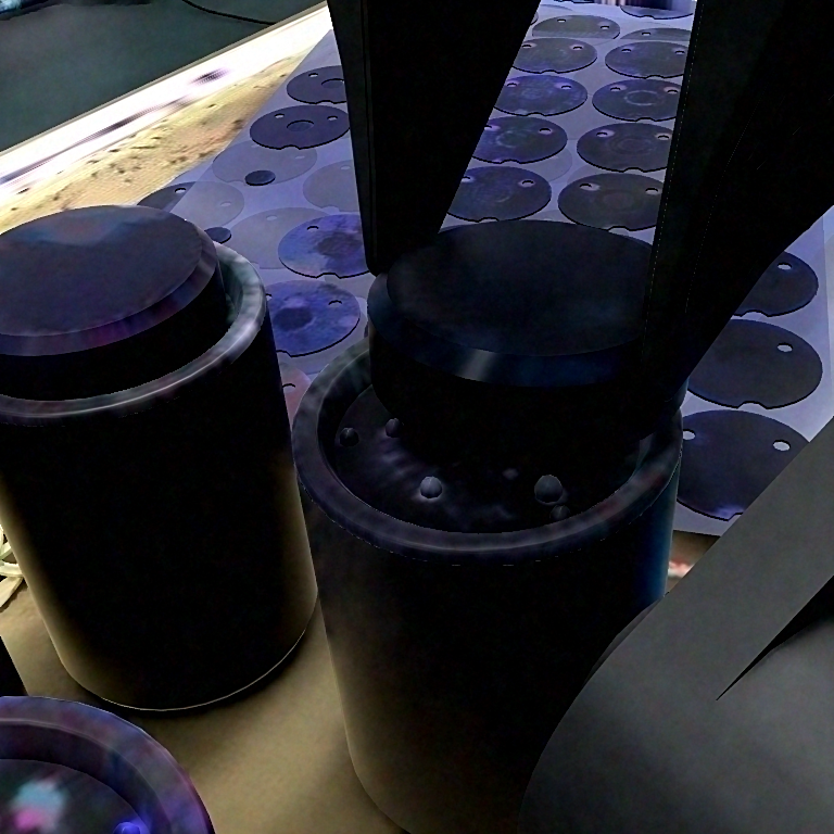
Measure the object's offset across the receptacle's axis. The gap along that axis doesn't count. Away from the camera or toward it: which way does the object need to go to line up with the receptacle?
toward

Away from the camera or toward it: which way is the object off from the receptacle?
away

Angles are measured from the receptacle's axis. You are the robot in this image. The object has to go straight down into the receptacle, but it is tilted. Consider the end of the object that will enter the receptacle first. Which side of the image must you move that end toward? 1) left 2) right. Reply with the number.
2

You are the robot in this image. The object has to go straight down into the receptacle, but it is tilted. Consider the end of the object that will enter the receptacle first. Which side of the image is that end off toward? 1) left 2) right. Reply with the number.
1

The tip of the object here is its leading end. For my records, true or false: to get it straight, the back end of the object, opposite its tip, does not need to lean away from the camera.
True

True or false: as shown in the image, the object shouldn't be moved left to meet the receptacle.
False

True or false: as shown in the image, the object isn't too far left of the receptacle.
True
